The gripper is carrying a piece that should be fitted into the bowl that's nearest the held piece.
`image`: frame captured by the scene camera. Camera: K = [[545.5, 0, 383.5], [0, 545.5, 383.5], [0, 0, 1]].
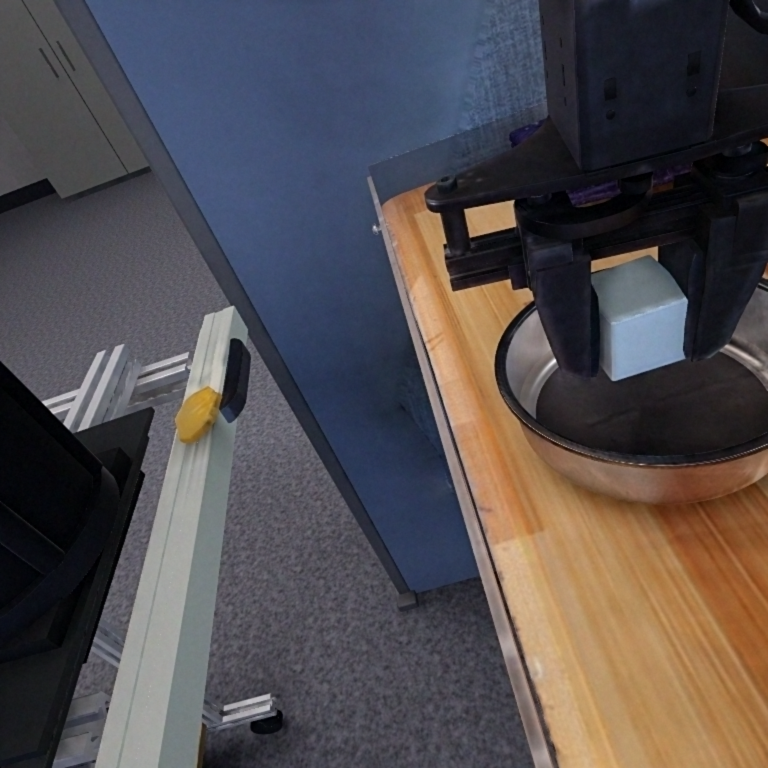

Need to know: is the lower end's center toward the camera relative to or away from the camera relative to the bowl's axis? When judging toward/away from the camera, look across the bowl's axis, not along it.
toward
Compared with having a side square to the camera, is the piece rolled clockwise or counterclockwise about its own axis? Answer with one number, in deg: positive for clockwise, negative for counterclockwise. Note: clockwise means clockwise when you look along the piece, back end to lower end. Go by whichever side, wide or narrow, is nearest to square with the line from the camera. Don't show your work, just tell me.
-26
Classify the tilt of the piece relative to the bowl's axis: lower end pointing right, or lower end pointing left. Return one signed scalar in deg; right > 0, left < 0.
-1
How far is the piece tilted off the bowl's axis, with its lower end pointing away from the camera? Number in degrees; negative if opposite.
1
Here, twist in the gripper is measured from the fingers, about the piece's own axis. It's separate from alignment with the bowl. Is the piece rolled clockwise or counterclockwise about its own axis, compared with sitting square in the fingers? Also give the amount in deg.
11° counterclockwise
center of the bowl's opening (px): (645, 345)
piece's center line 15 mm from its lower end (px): (630, 309)
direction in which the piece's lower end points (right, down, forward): [0.29, 0.71, 0.65]
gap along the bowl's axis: 1.2 mm
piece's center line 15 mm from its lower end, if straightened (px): (629, 308)
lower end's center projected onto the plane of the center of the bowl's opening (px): (630, 349)
